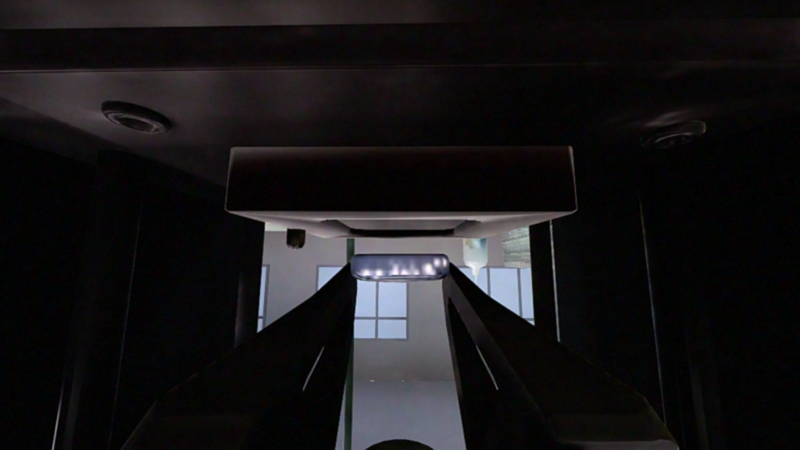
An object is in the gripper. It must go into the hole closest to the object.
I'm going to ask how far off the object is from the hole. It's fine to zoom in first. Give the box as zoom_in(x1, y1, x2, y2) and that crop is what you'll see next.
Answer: zoom_in(280, 80, 560, 360)
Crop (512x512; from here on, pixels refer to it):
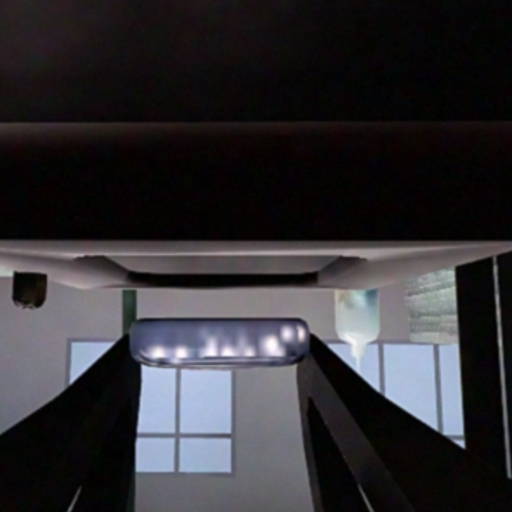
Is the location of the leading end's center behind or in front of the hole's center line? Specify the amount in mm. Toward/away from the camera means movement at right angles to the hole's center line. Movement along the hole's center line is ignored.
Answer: Hard to tell from this view: probably between 18.0 mm behind and 29.0 mm behind. I'd look again from closer, or from another side.
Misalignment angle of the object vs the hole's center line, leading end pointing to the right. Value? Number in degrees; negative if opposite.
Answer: -1
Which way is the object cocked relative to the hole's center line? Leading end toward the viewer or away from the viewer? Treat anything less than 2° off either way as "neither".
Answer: neither
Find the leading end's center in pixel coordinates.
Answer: (217, 319)
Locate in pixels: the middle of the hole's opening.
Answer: (222, 274)
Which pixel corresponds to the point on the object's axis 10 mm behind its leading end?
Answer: (218, 360)
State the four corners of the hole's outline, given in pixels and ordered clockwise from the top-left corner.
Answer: (56, 254), (384, 255), (319, 286), (129, 285)
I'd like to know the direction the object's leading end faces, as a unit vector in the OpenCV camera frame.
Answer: [0.00, -0.99, 0.13]
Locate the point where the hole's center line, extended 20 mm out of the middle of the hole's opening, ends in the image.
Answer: (221, 377)
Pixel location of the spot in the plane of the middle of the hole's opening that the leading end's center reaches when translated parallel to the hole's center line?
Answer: (218, 285)
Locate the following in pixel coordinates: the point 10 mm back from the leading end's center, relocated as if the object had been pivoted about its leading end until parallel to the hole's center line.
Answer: (217, 361)
